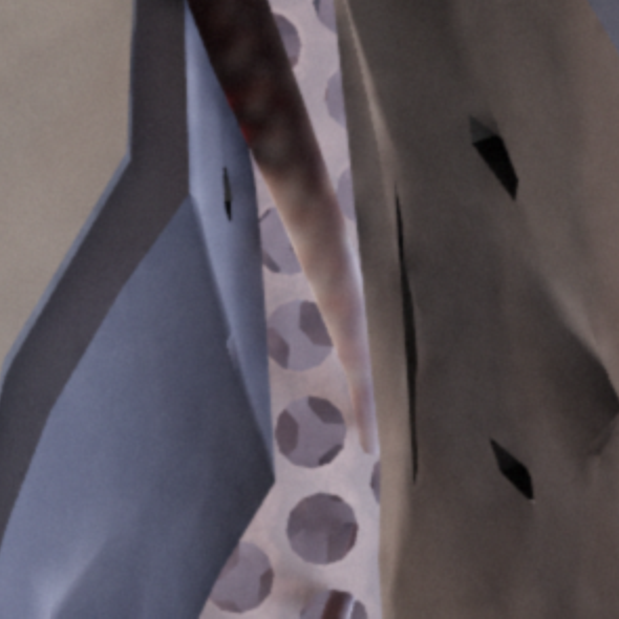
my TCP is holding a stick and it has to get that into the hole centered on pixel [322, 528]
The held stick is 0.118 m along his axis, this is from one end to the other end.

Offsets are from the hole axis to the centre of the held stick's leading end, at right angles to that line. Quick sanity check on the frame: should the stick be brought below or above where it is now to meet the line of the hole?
Below
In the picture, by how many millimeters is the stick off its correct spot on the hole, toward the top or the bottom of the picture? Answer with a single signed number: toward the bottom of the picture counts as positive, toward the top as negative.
-10.3 mm
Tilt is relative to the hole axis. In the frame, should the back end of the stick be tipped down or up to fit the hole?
down
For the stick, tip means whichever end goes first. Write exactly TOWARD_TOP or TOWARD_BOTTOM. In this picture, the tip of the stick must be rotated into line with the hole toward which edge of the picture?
TOWARD_TOP
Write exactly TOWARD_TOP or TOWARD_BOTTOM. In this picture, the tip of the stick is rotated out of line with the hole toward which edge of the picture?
TOWARD_BOTTOM
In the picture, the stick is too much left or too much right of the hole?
Too much right
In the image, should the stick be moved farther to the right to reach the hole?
No
